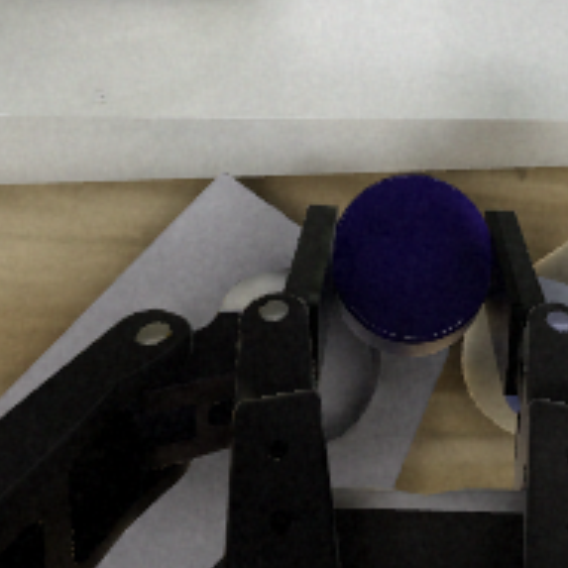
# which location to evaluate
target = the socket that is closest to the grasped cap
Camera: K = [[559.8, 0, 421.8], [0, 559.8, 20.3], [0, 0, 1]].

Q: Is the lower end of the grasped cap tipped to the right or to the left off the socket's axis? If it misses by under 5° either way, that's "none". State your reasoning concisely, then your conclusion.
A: Lower end at [409, 268]
10 mm back along its center line: [412, 255]
If it were straight, that would be at [423, 252]
The difference has a component of 10.8 px to the left
At about 3.86 px/mm, that's 10.8 / 3.86 = 2.8 mm
Its rear end leans asin(2.8 / 10) = 16° that way, so its lower end points to the right
Answer: Right
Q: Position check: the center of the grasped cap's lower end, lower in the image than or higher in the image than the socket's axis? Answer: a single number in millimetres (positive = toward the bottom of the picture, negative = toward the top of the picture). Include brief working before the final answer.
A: Lower end at [409, 268], socket at [311, 356]
Gap along the axis ≈ 39.2 mm
Pushed straight in, it lands at [366, 318]
Its miss has a component of 44.0 px toward the top of the picture
Scale that way ≈ 3.77 px/mm
Offset = 44.0 / 3.77 = 11.7 mm
Answer: -11.7
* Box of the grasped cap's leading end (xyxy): [331, 193, 487, 357]
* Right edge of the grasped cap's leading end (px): [487, 272]
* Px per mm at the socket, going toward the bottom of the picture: 4.0
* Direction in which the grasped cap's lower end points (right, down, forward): [-0.07, 0.65, 0.76]
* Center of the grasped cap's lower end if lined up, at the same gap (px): [347, 308]
